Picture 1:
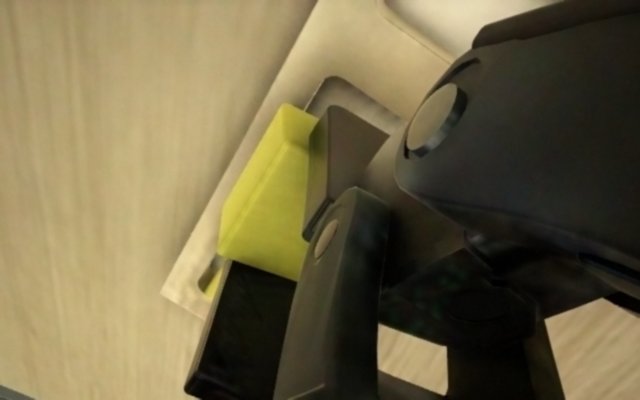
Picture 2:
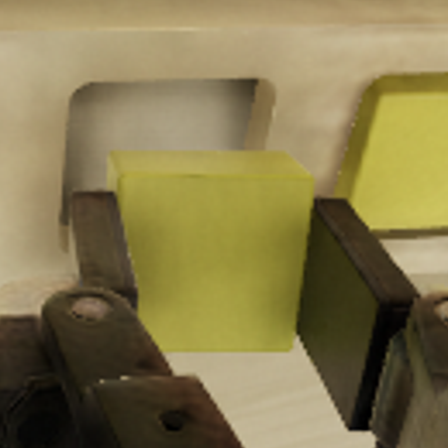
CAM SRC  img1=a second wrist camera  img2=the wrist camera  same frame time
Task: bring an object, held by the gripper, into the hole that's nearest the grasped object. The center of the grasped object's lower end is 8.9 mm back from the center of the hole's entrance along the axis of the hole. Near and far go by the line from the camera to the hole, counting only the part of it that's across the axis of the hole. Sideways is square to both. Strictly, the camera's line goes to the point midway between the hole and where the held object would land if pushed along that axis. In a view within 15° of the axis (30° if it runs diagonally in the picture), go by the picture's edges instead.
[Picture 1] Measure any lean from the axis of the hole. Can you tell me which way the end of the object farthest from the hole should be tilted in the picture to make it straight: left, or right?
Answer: Left
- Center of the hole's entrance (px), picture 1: (353, 170)
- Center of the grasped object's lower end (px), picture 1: (310, 183)
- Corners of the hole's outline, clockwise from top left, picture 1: (328, 68), (461, 159), (372, 253), (259, 180)
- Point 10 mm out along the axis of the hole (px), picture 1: (345, 191)
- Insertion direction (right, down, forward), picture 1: [0.24, -0.52, 0.82]
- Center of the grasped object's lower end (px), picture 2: (191, 234)
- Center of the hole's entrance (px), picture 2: (163, 171)
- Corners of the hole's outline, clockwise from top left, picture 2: (69, 82), (281, 77), (242, 247), (56, 256)
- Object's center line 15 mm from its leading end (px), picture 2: (208, 264)
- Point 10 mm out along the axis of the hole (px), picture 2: (176, 204)
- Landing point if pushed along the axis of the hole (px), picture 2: (179, 205)
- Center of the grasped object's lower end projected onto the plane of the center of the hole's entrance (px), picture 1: (319, 165)

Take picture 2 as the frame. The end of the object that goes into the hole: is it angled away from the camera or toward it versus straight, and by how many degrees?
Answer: Away from the camera, 19.2°

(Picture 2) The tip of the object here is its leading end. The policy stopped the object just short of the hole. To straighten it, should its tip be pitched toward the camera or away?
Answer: Its tip should be pitched toward the camera.
